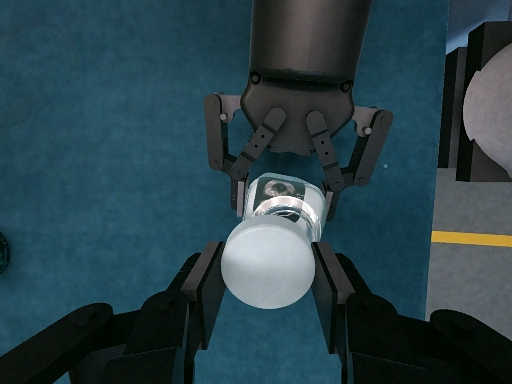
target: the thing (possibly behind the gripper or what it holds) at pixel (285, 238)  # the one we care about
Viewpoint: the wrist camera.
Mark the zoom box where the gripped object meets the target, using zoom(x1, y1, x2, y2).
zoom(190, 160, 370, 340)
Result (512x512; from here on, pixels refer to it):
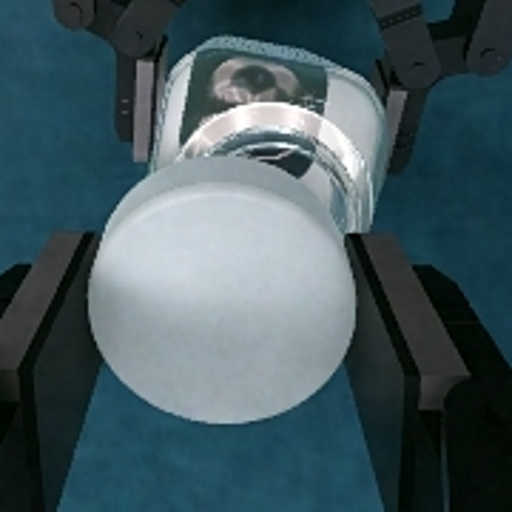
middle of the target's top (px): (271, 223)
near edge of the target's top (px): (266, 140)
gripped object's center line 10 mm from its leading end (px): (220, 306)
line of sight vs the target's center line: 17 degrees
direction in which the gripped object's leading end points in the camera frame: [0.06, -0.25, 0.97]
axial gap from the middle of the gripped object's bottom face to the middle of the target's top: 26.0 mm
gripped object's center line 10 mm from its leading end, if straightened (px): (220, 296)
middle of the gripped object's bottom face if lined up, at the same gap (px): (280, 272)
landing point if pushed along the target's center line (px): (224, 223)

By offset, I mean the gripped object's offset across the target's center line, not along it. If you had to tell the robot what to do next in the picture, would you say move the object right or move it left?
I'd say move it right.

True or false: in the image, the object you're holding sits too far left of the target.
True

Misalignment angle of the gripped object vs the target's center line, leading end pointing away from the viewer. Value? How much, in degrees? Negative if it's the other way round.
-9

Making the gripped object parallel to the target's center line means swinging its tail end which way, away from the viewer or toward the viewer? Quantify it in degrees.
toward, 9 degrees
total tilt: 9 degrees
